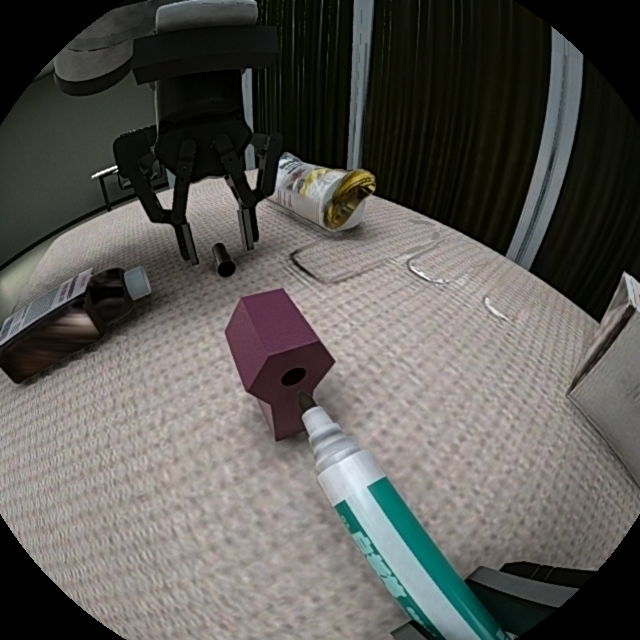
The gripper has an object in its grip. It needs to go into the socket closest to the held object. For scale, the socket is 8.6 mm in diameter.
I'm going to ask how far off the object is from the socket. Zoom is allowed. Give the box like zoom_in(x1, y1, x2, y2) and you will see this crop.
zoom_in(220, 340, 360, 480)
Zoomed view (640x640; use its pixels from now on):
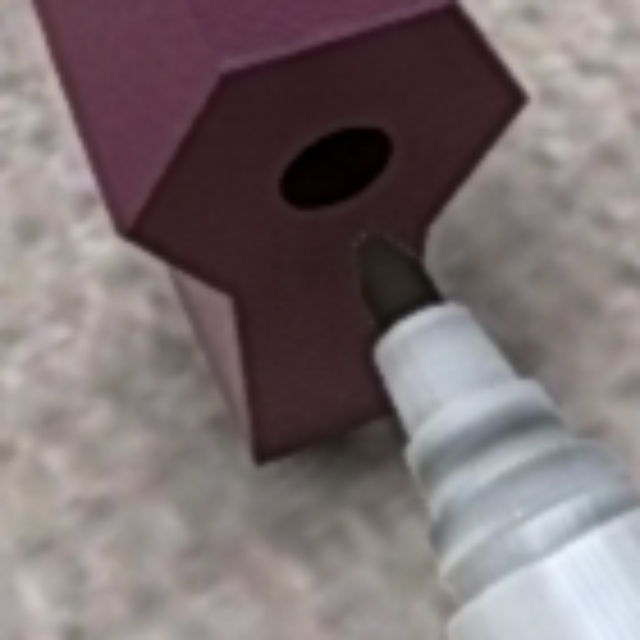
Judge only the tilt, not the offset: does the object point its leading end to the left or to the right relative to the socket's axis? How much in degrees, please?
0°
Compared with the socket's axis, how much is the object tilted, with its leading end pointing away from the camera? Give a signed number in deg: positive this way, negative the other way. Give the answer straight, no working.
1
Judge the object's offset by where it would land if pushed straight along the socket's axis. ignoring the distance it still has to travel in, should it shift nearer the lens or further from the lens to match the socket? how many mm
nearer the lens, 2.4 mm
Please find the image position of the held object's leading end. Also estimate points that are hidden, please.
[368, 239]
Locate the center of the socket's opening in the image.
[336, 169]
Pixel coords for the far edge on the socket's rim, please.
[352, 196]
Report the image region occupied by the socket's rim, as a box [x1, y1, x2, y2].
[279, 126, 392, 209]
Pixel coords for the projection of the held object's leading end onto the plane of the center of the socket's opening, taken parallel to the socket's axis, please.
[339, 188]
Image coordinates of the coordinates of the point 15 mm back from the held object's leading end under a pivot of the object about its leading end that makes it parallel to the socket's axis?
[472, 418]
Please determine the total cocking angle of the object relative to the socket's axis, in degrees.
1°
